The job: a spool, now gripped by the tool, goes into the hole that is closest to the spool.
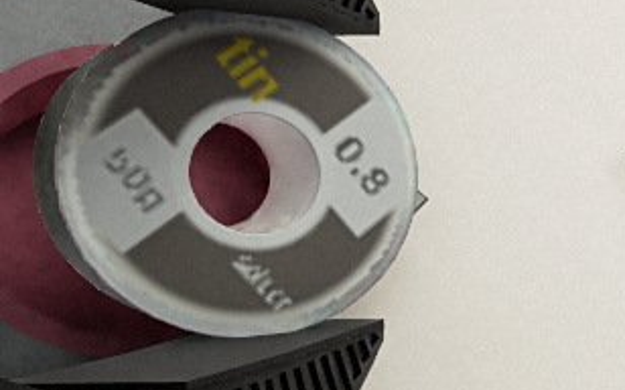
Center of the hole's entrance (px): [142, 195]
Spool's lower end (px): [212, 175]
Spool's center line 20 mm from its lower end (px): [241, 176]
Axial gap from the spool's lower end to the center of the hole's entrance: 16.0 mm
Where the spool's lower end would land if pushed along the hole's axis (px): [201, 200]
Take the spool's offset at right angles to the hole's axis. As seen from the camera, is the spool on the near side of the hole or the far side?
far
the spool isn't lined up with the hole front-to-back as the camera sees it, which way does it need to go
forward, toward the camera
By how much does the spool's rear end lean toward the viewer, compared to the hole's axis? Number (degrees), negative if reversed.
17
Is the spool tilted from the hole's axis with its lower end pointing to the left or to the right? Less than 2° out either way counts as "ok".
Left
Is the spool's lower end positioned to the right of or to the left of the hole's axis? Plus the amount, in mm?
10.0 mm right
